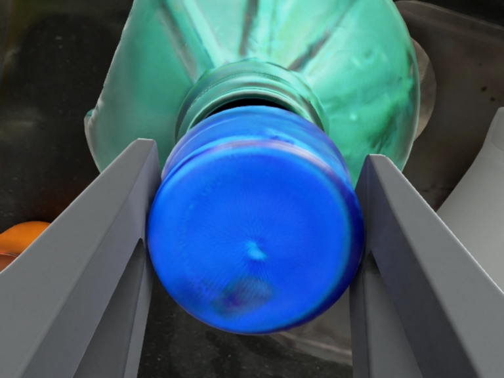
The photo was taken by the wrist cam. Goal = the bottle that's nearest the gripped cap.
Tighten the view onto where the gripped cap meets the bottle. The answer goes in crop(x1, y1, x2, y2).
crop(120, 60, 410, 350)
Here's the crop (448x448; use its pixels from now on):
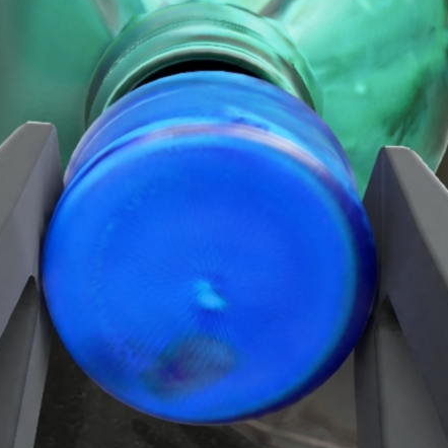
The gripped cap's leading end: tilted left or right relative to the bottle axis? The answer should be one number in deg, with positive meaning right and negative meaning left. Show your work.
Leading end at (209, 215)
20 mm back along its center line: (209, 285)
If it were straight, that would be at (210, 286)
The difference has a component of 1.0 px left
At about 10.59 px/mm, that's 1.0 / 10.59 = 0.1 mm
Its rear end leans asin(0.1 / 20) = 0° that way
Final answer: 0
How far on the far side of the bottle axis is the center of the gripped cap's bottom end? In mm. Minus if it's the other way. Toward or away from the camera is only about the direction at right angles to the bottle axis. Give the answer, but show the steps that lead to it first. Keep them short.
Leading end at (209, 215), bottle at (203, 158)
Gap along the axis ≈ 5.5 mm
Pushed straight on, it lands at (208, 201)
Its miss has a component of 43.0 px away from the camera
Scale that way ≈ 7.68 px/mm
Offset = 43.0 / 7.68 = 5.6 mm
Final answer: +5.6
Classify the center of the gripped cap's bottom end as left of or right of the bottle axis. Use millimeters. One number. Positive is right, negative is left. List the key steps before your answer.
Leading end at (209, 215), bottle at (203, 158)
Gap along the axis ≈ 5.5 mm
Pushed straight on, it lands at (208, 201)
Its miss has a component of 4.7 px right
Scale that way ≈ 8.02 px/mm
Offset = 4.7 / 8.02 = 0.6 mm
Final answer: +0.6
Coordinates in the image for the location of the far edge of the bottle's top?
(205, 260)
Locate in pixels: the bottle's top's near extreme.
(201, 45)
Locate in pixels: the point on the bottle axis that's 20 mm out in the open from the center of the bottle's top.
(203, 211)
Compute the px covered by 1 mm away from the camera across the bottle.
7.8
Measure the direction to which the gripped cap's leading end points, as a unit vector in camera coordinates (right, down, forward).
[0.00, -0.31, 0.95]
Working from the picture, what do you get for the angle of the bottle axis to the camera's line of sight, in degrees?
15 degrees
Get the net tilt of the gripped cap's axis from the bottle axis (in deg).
0 degrees
